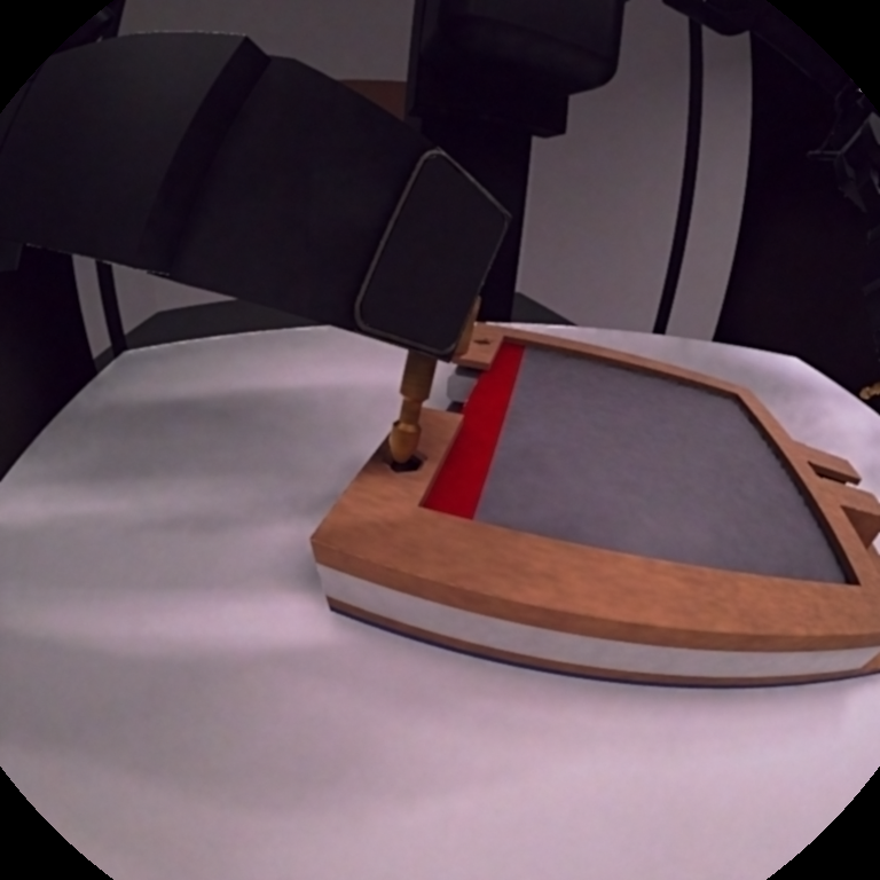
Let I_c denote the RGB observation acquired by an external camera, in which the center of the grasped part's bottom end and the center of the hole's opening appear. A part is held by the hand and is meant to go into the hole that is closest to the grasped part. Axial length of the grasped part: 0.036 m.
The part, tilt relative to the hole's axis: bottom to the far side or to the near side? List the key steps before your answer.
If it were straight, the part would be seen about 53° from end-on
It's seen about 67° from end-on
Its rear end leans 67 - 53 = 14° to the far side, so its bottom points to the near side
=> near side
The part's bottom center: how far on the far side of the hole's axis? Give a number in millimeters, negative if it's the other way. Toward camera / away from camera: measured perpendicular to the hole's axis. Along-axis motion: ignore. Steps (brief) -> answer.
Bottom at (399,460), hole at (404,459)
Gap along the axis ≈ 2.4 mm
Pushed straight in, it lands at (399,469)
Its miss has a component of 10.7 px to the near side
Scale that way ≈ 2.85 px/mm
Offset = 10.7 / 2.85 = 3.8 mm
=> -3.8
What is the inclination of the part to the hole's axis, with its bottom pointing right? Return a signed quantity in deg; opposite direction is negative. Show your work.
Bottom at (399,460)
20 mm back along its center line: (420,366)
If it were straight, that would be at (400,371)
The difference has a component of 19.9 px right
At about 5.38 px/mm, that's 19.9 / 5.38 = 3.7 mm
Its rear end leans asin(3.7 / 20) = 11° that way, so its bottom points left
=> -11
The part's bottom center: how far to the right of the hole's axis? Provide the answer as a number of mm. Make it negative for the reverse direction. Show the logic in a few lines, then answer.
Bottom at (399,460), hole at (404,459)
Gap along the axis ≈ 2.4 mm
Pushed straight in, it lands at (399,469)
Its miss has a component of 4.9 px left
Scale that way ≈ 4.64 px/mm
Offset = 4.9 / 4.64 = 1.1 mm
=> -1.1
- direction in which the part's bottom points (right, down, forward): [-0.23, 0.92, 0.32]
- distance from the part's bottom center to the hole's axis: 3.9 mm
